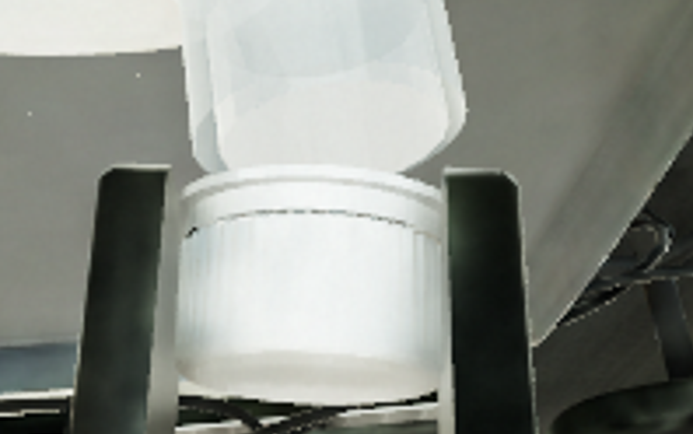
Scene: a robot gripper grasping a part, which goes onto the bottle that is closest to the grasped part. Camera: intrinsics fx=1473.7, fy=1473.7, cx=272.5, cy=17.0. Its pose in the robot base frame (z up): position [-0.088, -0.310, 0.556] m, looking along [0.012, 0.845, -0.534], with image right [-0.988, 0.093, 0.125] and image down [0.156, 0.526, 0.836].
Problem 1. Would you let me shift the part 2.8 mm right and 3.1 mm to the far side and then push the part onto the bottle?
Not yet. That move goes the wrong way. Swing the part's rear end 10° right and 6° to the near side, pivoting on its leading end. Move the part 2.8 mm right and 3.1 mm to the near side. Then slide it straight on.
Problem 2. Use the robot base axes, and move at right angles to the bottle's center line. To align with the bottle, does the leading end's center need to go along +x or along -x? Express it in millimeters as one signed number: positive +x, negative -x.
-2.8
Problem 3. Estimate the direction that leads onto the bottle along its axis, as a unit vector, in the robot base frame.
[0.00, 0.00, -1.00]
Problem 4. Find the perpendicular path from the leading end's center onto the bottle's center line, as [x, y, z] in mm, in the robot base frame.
[-2.8, -3.2, 0.0]
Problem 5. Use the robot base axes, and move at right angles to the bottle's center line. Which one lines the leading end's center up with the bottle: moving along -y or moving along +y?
-y
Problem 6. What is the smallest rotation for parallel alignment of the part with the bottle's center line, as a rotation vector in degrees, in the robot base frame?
[6, -10, 0]
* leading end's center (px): [316, 207]
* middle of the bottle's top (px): [335, 140]
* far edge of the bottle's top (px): [342, 189]
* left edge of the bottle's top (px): [220, 158]
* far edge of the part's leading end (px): [326, 248]
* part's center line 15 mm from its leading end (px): [311, 364]
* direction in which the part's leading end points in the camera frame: [0.05, -0.90, 0.43]
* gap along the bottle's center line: 5.2 mm
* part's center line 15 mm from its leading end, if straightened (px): [339, 357]
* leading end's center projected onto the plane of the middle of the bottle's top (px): [308, 159]
